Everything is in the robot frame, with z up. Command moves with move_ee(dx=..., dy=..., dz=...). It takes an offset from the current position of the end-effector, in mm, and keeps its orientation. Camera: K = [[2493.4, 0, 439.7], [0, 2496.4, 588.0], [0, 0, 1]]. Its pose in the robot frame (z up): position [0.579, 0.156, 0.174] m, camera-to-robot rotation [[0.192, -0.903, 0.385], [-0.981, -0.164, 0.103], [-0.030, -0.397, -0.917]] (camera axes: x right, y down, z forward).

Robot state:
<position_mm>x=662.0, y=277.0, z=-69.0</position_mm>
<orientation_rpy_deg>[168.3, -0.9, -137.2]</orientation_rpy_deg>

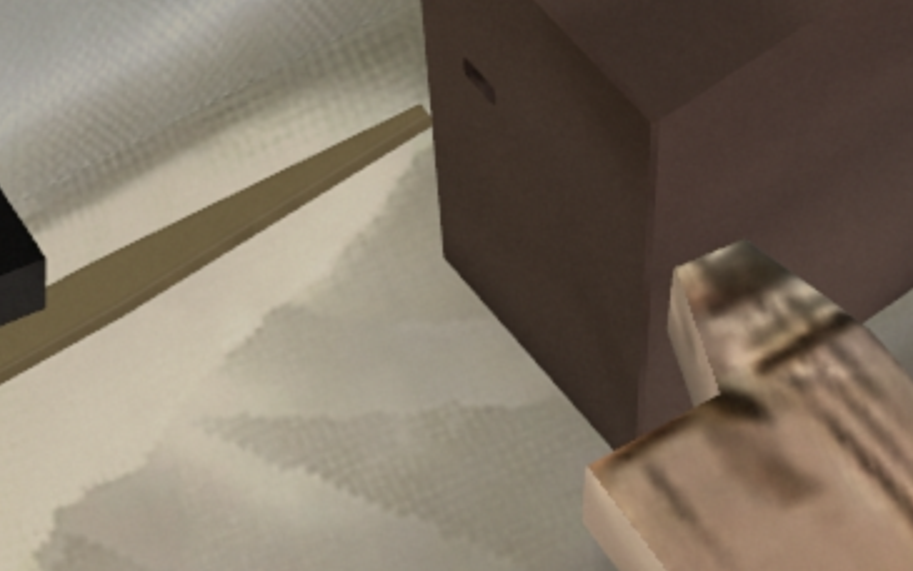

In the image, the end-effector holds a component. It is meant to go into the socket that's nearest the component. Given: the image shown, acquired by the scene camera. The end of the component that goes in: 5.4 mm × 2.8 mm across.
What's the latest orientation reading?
[168.3, -0.9, -137.2]
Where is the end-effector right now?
x=662.0, y=277.0, z=-69.0
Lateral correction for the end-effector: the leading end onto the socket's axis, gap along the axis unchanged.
move_ee(dx=1.5, dy=1.6, dz=-4.0)
